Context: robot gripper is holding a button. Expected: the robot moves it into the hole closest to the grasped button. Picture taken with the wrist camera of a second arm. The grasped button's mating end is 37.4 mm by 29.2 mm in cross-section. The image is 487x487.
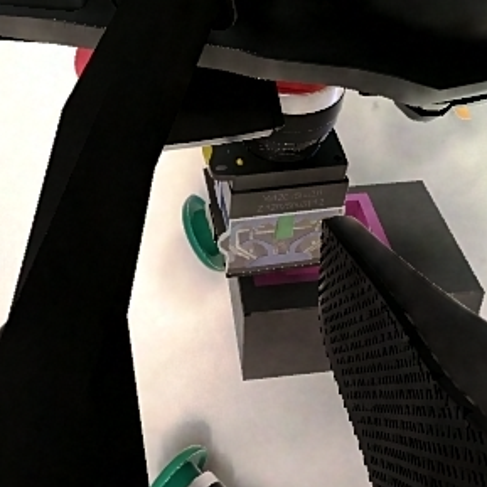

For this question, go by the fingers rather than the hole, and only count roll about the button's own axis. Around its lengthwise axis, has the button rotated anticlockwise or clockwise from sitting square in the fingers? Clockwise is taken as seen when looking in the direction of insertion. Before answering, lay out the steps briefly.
Across its leading end, its midline runs from (215, 237) to (319, 225)
Square in the fingers, that would run from (216, 241) to (318, 222)
So it's rolled about 5° clockwise
Answer: Clockwise
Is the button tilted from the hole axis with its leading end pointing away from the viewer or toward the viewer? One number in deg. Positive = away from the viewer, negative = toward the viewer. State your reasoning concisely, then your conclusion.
If it were straight, the button would be seen about 45° from end-on
It's seen about 40° from end-on
Its back end leans 45 - 40 = 5° toward the viewer, so its leading end points away from the viewer
Answer: 5
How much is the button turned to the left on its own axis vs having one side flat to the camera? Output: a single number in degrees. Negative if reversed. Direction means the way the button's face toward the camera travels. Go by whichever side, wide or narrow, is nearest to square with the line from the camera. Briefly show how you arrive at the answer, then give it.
Across its leading end, its midline runs from (215, 237) to (319, 225)
Square to the camera, that would run from (215, 223) to (322, 240)
So it's rolled about 20° to the right
Answer: -20
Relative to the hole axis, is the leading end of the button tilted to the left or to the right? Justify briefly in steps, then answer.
Leading end at (268, 231)
50 mm back along its center line: (284, 106)
If it were straight, that would be at (273, 96)
The difference has a component of 12.4 px to the right
At about 3.8 px/mm, that's 12.4 / 3.8 = 3.3 mm
Its back end leans asin(3.3 / 50) = 4° that way, so its leading end points to the left
Answer: Left
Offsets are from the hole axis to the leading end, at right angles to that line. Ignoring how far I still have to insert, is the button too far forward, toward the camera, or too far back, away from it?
It's too far forward.
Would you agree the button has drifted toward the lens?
Yes
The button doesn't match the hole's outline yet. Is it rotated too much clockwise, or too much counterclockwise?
It's rotated too much counterclockwise.
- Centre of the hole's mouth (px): (315, 235)
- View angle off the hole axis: 45°
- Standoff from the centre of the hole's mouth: 15.0 mm
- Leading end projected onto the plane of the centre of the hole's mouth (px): (267, 265)
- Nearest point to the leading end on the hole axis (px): (318, 202)
